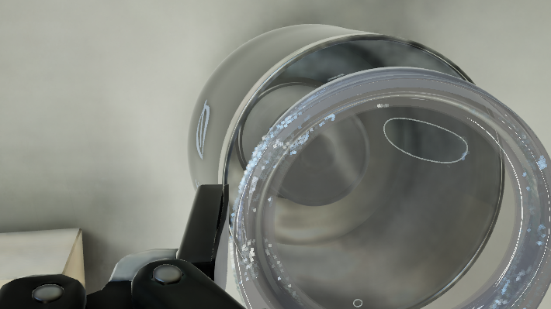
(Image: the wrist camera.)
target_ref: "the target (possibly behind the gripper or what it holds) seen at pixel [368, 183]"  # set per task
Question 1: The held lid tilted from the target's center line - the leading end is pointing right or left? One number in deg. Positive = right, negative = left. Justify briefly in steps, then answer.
Leading end at (387, 209)
10 mm back along its center line: (394, 227)
If it were straight, that would be at (401, 219)
The difference has a component of 6.9 px left
At about 4.03 px/mm, that's 6.9 / 4.03 = 1.7 mm
Its back end leans asin(1.7 / 10) = 10° that way, so its leading end points right
Answer: 10

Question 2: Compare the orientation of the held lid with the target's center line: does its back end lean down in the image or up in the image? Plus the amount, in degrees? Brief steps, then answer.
Leading end at (387, 209)
10 mm back along its center line: (394, 227)
If it were straight, that would be at (401, 219)
The difference has a component of 8.2 px down in the image
At about 4.11 px/mm, that's 8.2 / 4.11 = 2.0 mm
Its back end leans asin(2.0 / 10) = 12° that way, so its leading end points up in the image
Answer: 12° down

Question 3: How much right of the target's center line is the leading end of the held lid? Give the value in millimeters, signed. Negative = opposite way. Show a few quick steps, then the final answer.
Leading end at (387, 209), target at (368, 183)
Gap along the axis ≈ 12.2 mm
Pushed straight in, it lands at (372, 199)
Its miss has a component of 3.8 px right
Scale that way ≈ 3.59 px/mm
Offset = 3.8 / 3.59 = 1.1 mm
Answer: 1.1

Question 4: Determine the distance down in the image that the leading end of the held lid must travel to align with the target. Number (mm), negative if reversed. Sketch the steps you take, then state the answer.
Leading end at (387, 209), target at (368, 183)
Gap along the axis ≈ 12.2 mm
Pushed straight in, it lands at (372, 199)
Its miss has a component of 16.4 px down in the image
Scale that way ≈ 3.66 px/mm
Offset = 16.4 / 3.66 = 4.5 mm
Answer: -4.5
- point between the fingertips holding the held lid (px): (388, 208)
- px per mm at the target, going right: 3.6
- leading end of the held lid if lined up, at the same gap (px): (384, 192)
